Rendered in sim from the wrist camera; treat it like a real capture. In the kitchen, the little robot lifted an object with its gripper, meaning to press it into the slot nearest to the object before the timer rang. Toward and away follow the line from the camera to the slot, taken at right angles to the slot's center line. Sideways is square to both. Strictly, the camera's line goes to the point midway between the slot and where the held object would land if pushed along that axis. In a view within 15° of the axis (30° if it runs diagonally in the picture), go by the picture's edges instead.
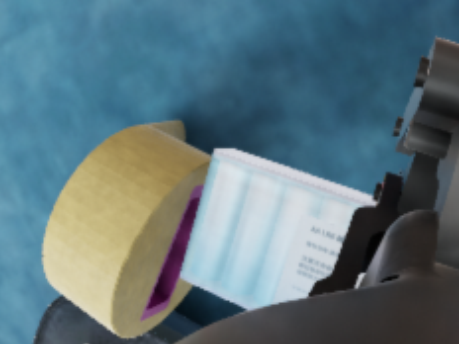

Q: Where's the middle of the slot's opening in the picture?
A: [178, 253]

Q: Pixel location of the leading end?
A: [203, 212]

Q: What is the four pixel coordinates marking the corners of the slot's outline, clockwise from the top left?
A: [191, 198], [212, 195], [168, 299], [145, 311]

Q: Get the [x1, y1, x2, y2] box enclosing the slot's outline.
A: [145, 195, 212, 311]

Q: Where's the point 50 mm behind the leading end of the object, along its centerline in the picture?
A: [320, 259]

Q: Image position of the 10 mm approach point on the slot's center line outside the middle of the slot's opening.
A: [196, 264]

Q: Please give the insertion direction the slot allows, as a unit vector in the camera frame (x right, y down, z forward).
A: [-0.83, -0.41, 0.37]

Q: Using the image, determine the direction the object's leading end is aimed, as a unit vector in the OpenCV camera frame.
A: [-0.85, -0.30, 0.42]

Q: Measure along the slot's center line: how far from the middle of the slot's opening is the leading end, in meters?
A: 0.013 m

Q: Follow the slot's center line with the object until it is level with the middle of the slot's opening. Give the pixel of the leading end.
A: [177, 198]

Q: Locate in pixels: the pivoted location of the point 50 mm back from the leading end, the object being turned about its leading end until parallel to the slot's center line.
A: [315, 272]

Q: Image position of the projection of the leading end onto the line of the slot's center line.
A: [201, 266]

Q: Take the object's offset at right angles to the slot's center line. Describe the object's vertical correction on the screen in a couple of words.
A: Move it down

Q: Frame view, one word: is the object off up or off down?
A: up

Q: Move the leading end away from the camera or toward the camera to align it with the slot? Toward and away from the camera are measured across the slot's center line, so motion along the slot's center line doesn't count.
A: away

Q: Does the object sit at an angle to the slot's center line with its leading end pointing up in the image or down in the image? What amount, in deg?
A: down, 6 deg

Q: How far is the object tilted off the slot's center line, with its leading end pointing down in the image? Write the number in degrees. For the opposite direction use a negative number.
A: +6

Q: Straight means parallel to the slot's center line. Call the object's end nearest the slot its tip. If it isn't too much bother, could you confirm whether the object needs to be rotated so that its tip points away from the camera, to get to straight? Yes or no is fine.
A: No

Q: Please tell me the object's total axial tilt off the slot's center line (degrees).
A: 7 deg
